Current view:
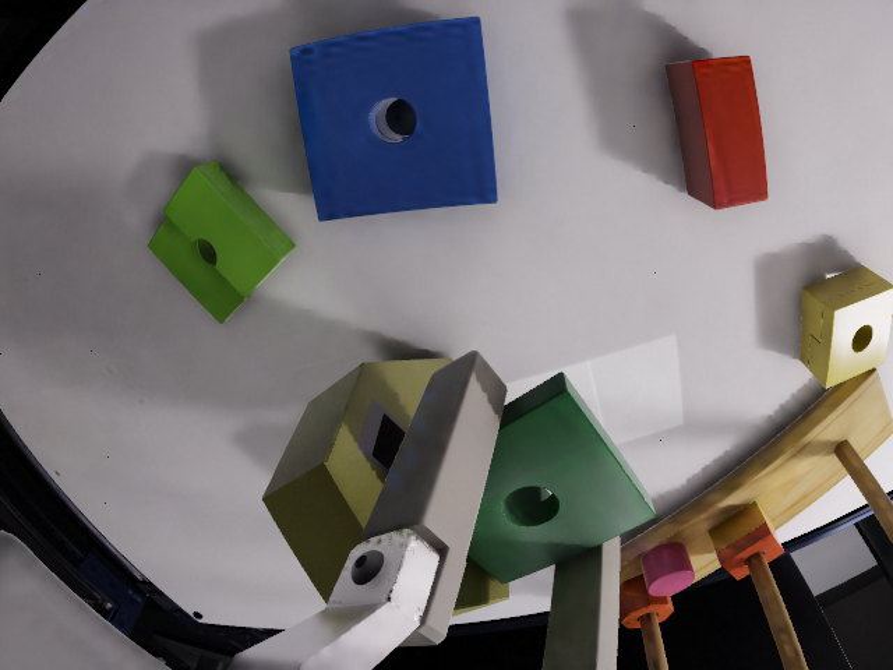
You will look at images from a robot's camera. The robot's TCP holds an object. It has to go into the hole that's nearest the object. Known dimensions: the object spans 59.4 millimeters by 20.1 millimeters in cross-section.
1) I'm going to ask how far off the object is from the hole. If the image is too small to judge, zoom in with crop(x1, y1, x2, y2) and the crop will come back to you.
crop(270, 240, 700, 670)
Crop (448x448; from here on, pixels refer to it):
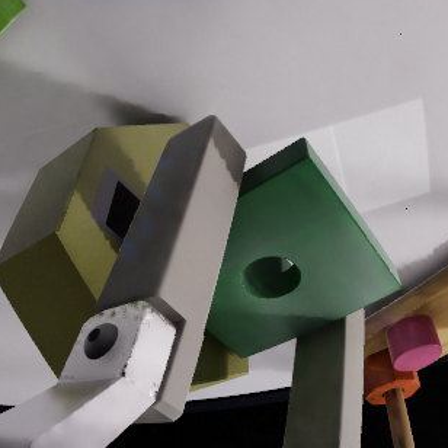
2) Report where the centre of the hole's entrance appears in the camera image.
[174, 255]
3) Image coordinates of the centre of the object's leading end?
[191, 292]
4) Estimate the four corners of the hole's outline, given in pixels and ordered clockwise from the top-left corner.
[118, 179], [227, 277], [226, 322], [105, 224]
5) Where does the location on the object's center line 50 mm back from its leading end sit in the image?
[326, 225]
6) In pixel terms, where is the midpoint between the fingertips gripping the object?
[278, 226]
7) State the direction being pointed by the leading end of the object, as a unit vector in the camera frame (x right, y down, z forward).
[-0.78, 0.53, 0.33]
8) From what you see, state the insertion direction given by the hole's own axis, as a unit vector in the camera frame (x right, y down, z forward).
[-0.77, 0.53, 0.35]
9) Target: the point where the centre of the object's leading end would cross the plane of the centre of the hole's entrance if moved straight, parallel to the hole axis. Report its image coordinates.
[187, 294]
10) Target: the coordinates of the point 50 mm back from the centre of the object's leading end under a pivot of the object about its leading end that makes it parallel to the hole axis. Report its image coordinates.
[326, 226]
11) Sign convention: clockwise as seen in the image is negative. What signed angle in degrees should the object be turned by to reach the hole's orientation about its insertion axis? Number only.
5
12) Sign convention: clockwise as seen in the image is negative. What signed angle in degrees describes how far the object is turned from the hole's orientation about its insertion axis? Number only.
-5
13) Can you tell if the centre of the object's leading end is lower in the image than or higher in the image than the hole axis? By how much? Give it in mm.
lower, 13.7 mm
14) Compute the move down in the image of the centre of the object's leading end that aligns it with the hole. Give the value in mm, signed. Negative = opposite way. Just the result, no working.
-13.7
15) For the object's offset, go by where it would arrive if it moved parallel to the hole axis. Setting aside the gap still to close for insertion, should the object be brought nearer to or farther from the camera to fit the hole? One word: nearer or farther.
farther
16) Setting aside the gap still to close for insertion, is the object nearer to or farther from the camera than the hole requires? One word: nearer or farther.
nearer
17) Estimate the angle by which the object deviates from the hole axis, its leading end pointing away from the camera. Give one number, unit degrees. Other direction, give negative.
-1
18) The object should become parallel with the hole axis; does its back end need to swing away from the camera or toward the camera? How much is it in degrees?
toward, 1°
